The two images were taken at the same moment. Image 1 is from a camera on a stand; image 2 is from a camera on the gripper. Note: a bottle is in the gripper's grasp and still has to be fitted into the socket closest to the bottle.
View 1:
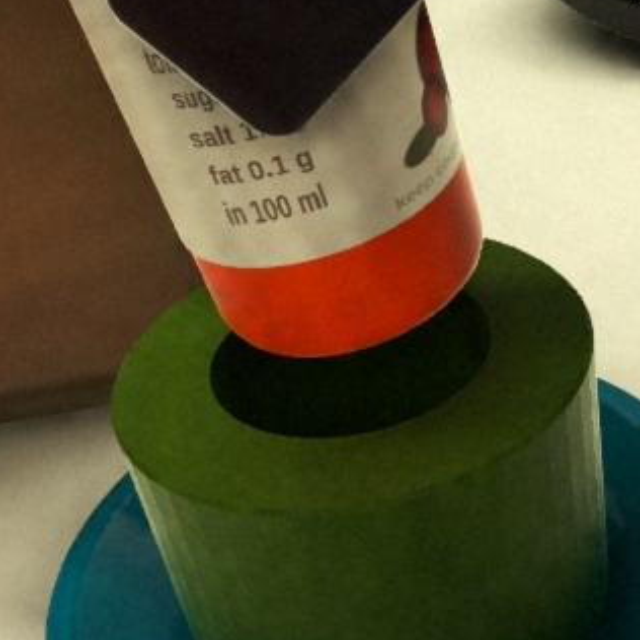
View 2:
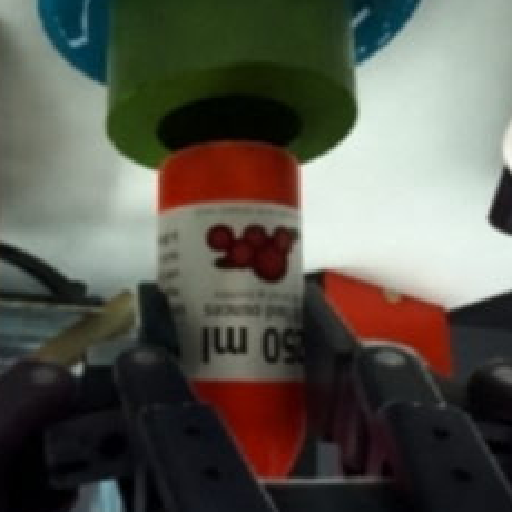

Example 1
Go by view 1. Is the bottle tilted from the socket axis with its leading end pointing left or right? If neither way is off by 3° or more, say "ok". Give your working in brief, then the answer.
Leading end at (356, 282)
10 mm back along its center line: (330, 213)
If it were straight, that would be at (341, 209)
The difference has a component of 10.8 px left
At about 8.55 px/mm, that's 10.8 / 8.55 = 1.3 mm
Its tail end leans asin(1.3 / 10) = 7° that way, so its leading end points right
=> Right
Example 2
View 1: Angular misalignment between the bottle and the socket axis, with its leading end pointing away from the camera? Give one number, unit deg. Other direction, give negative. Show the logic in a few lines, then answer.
Leading end at (356, 282)
10 mm back along its center line: (330, 213)
If it were straight, that would be at (341, 209)
The difference has a component of 1.0 px toward the camera
At about 3.94 px/mm, that's 1.0 / 3.94 = 0.3 mm
Its tail end leans asin(0.3 / 10) = 2° that way, so its leading end points away from the camera
=> 2
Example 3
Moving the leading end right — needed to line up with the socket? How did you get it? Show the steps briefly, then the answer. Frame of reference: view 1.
Leading end at (356, 282), socket at (350, 348)
Gap along the axis ≈ 8.7 mm
Pushed straight in, it lands at (368, 341)
Its miss has a component of 18.7 px right
Scale that way ≈ 7.92 px/mm
Offset = 18.7 / 7.92 = 2.4 mm
=> No
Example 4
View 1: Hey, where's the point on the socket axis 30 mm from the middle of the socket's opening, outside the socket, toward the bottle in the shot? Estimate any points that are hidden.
(302, 125)
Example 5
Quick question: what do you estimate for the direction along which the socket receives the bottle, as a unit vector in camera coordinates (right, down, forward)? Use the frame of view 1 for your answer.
[0.12, 0.78, 0.62]
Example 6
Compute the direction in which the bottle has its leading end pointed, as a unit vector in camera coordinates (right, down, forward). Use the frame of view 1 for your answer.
[0.24, 0.73, 0.64]
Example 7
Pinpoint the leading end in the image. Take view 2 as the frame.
(227, 159)
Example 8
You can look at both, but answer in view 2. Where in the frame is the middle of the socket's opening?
(227, 131)
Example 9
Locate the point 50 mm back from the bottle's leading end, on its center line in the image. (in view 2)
(229, 366)
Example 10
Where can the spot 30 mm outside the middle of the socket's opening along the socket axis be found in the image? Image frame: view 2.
(229, 246)
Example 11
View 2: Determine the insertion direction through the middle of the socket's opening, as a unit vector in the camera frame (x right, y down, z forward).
[0.03, -0.97, 0.26]
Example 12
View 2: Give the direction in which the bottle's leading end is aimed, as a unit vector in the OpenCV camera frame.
[0.02, -0.99, 0.13]
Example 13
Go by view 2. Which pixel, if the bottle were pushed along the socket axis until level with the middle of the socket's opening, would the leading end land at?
(227, 127)
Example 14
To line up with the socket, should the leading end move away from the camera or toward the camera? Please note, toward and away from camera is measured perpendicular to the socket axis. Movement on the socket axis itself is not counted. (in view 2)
Away
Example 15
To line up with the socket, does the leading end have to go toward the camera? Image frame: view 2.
No
